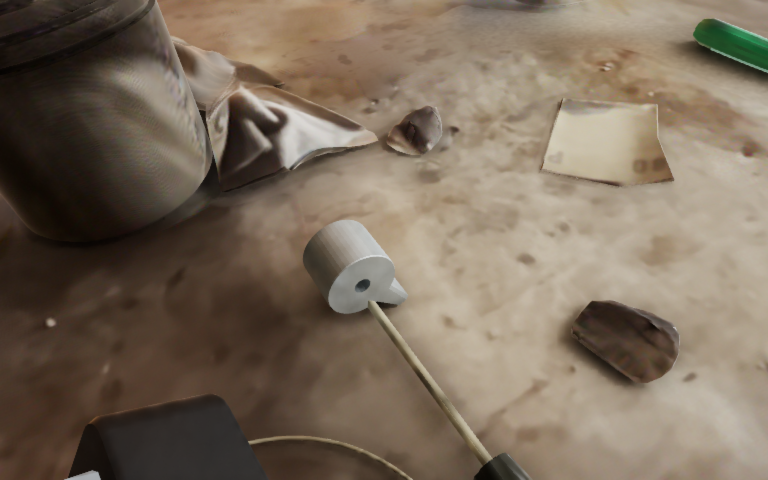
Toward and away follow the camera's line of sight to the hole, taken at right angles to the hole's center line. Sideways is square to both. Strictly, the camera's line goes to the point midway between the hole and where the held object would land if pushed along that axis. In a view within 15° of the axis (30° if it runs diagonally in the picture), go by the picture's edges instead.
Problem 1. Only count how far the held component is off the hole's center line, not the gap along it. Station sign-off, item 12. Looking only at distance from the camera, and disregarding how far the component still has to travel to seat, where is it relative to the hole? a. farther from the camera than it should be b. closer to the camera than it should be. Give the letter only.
a
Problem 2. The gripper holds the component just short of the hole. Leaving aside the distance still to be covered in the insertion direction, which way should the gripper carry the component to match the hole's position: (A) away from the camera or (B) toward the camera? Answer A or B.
B
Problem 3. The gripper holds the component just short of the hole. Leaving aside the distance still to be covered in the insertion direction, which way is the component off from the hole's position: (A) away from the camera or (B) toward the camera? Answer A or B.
A
